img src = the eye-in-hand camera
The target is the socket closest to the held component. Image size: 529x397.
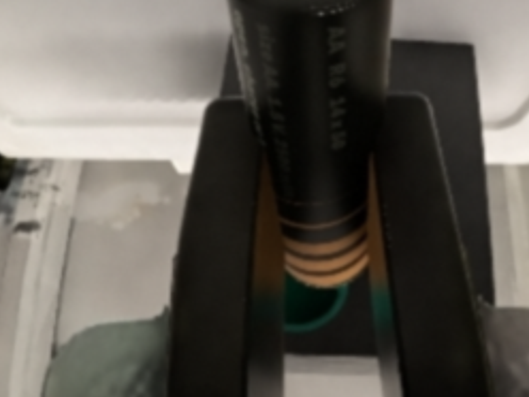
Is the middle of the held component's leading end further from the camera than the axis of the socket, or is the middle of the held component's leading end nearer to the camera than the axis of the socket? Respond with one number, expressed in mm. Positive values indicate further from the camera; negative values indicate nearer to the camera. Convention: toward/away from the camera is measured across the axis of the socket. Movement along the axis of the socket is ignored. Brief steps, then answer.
Leading end at (326, 249), socket at (295, 280)
Gap along the axis ≈ 28.7 mm
Pushed straight in, it lands at (328, 298)
Its miss has a component of 21.6 px nearer to the camera
Scale that way ≈ 5.02 px/mm
Offset = 21.6 / 5.02 = 4.3 mm
So: -4.3
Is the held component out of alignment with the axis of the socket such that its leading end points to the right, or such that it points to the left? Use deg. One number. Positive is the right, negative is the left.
1
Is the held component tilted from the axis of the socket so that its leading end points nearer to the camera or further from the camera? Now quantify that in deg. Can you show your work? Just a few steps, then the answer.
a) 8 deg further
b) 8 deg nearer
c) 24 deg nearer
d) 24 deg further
Leading end at (326, 249)
30 mm back along its center line: (316, 116)
If it were straight, that would be at (324, 151)
The difference has a component of 37.1 px further from the camera
At about 8.46 px/mm, that's 37.1 / 8.46 = 4.4 mm
Its rear end leans asin(4.4 / 30) = 8° that way, so its leading end points nearer to the camera
So: b
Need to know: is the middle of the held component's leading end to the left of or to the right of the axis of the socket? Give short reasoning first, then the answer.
Leading end at (326, 249), socket at (295, 280)
Gap along the axis ≈ 28.7 mm
Pushed straight in, it lands at (328, 298)
Its miss has a component of 30.1 px to the right
Scale that way ≈ 5.21 px/mm
Offset = 30.1 / 5.21 = 5.8 mm
So: Right
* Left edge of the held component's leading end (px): (281, 254)
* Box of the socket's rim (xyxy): [250, 237, 341, 324]
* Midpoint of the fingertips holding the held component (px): (320, 152)
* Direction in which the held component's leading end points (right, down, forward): [-0.06, 0.59, 0.81]
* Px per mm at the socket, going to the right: 5.2
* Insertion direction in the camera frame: [-0.09, 0.47, 0.88]
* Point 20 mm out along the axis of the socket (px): (288, 245)
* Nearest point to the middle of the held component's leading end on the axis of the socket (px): (284, 226)
